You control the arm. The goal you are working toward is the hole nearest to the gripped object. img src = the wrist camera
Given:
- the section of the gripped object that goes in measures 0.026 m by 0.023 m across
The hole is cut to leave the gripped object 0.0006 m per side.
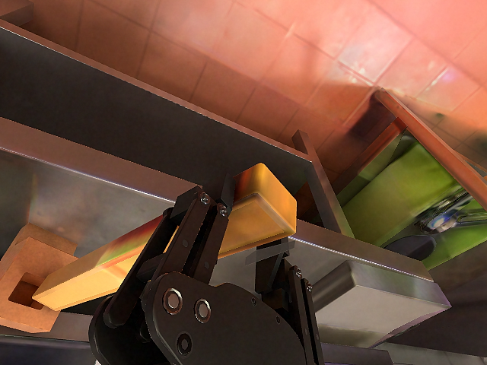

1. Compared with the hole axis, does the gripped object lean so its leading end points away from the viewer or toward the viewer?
toward

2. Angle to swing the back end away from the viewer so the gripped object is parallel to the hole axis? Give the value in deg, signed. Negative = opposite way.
-3

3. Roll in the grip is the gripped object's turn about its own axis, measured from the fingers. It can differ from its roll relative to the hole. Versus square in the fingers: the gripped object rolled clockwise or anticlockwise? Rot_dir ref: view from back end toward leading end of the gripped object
clockwise

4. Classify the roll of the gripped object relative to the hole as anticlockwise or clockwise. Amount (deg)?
9° clockwise

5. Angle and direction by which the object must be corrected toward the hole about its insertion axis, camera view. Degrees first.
9° counterclockwise

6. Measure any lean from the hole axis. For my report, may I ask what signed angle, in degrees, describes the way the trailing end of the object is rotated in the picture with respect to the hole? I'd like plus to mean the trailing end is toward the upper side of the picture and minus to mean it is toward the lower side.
+4°

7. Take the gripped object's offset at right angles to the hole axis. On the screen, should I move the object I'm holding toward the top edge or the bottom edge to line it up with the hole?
top

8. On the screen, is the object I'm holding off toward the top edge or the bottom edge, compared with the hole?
bottom

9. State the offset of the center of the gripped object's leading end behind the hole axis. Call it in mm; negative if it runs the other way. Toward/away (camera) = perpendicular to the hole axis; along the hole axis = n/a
12.7

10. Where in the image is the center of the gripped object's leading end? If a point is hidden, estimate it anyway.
[52, 292]

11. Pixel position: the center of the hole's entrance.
[33, 291]

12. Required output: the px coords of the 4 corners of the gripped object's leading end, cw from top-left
[48, 274], [72, 287], [56, 311], [30, 298]

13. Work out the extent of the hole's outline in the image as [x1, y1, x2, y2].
[6, 271, 56, 310]

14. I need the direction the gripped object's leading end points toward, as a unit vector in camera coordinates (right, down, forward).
[-0.79, 0.38, 0.49]

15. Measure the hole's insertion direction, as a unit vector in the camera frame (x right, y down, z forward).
[-0.78, 0.32, 0.55]

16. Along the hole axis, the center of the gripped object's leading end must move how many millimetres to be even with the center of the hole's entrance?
3.7 mm

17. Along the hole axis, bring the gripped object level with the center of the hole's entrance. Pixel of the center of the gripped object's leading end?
[50, 293]
